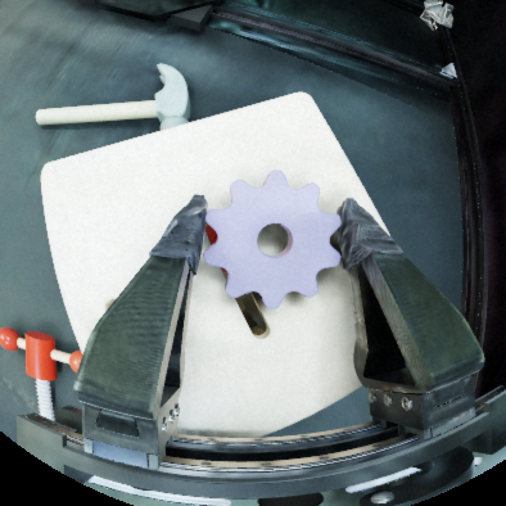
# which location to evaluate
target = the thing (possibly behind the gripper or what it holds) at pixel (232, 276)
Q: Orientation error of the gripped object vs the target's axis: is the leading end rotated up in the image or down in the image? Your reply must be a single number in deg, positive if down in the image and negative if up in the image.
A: -12

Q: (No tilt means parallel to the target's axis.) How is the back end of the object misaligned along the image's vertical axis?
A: Tilted down

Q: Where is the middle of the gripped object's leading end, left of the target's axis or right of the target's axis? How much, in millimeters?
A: right, 14 mm

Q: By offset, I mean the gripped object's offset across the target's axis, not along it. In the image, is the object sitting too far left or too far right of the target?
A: Right

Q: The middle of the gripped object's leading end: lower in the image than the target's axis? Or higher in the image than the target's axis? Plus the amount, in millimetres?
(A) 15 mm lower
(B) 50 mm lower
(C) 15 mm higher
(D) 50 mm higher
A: C

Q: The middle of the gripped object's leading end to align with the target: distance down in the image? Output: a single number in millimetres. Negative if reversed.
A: 15

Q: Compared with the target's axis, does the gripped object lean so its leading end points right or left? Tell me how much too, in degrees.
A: right, 1°

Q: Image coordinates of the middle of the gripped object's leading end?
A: [271, 239]

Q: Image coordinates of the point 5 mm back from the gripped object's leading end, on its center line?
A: [273, 240]

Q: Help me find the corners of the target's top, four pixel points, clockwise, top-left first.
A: [38, 163], [307, 88], [439, 327], [144, 466]

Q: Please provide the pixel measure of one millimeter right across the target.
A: 2.5

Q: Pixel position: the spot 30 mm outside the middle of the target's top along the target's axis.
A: [238, 275]

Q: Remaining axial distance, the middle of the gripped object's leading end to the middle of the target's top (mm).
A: Can't tell exactly from nearly end-on: roughly 0 to 13 mm. A look from the side would settle it.

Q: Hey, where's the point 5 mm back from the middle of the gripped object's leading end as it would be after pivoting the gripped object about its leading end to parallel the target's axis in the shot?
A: [274, 237]

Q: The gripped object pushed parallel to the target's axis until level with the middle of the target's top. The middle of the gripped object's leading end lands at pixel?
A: [268, 242]

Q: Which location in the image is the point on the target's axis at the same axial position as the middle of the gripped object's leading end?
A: [233, 275]

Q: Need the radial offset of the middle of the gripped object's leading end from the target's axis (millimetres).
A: 21 mm
